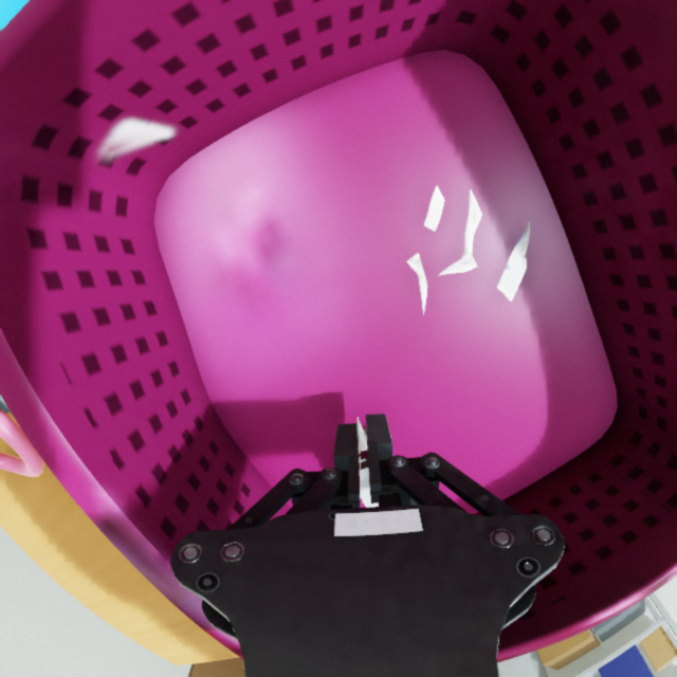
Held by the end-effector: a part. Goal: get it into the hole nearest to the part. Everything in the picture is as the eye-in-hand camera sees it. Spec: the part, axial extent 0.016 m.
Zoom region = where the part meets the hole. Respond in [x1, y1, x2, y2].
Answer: [300, 390, 410, 500]
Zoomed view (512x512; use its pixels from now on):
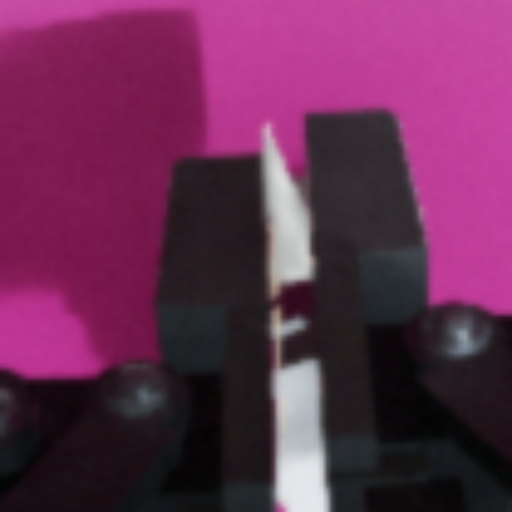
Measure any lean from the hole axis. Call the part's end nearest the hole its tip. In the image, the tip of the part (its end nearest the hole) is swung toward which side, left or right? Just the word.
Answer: left
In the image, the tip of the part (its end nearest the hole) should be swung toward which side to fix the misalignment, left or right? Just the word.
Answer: right
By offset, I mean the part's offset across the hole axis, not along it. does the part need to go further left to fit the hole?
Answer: yes
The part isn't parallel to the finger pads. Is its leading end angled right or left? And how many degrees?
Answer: Right, 4°
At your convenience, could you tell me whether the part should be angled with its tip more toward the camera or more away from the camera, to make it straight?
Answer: Toward
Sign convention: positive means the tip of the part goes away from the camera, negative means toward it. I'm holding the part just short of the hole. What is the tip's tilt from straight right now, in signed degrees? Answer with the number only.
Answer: 8
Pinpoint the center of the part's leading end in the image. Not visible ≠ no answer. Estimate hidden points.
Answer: (293, 281)
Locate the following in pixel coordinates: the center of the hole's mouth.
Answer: (281, 330)
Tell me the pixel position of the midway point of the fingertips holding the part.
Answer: (286, 180)
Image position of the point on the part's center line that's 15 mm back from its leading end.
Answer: (268, 131)
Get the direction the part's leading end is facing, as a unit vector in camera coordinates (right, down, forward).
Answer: [0.17, 0.93, 0.32]
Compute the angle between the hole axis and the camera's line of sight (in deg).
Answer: 57°
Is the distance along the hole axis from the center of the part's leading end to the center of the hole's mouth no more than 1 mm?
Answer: No
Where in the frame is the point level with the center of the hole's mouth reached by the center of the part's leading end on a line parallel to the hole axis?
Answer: (316, 327)
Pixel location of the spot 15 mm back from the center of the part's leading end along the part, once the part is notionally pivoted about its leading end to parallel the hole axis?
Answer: (221, 136)
